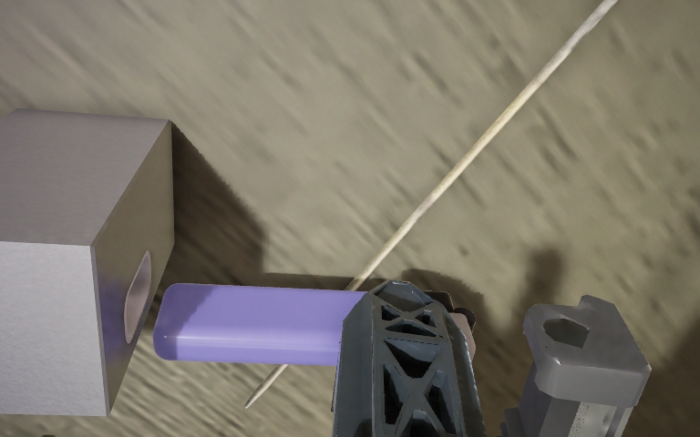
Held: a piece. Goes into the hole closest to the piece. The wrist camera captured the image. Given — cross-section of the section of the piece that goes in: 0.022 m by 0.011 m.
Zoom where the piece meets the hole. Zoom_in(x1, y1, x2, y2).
zoom_in(90, 147, 380, 437)
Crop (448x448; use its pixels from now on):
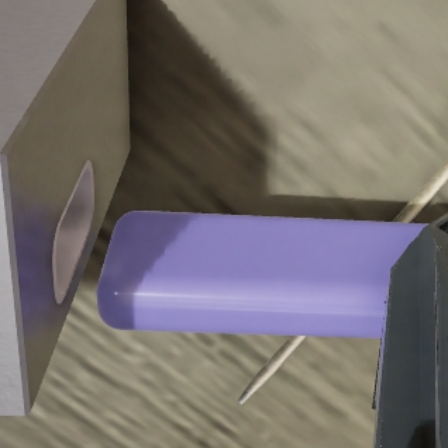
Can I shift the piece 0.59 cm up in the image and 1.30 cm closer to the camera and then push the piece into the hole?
No. Roll the piece 7° clockwise, as seen from its rear end. Then make that move, and slide it straight in.
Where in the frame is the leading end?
(105, 267)
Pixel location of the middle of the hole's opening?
(75, 228)
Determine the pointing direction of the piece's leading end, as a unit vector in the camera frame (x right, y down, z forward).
[-0.99, -0.06, -0.11]
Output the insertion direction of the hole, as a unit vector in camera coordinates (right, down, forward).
[-0.99, -0.06, -0.11]
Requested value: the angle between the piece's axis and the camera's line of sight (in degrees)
80°
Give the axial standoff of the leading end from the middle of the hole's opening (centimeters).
0.27 cm
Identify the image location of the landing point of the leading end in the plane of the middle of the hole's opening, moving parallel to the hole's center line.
(89, 266)
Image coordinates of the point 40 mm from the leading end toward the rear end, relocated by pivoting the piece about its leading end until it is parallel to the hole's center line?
(346, 276)
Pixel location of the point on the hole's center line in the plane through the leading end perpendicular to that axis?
(93, 229)
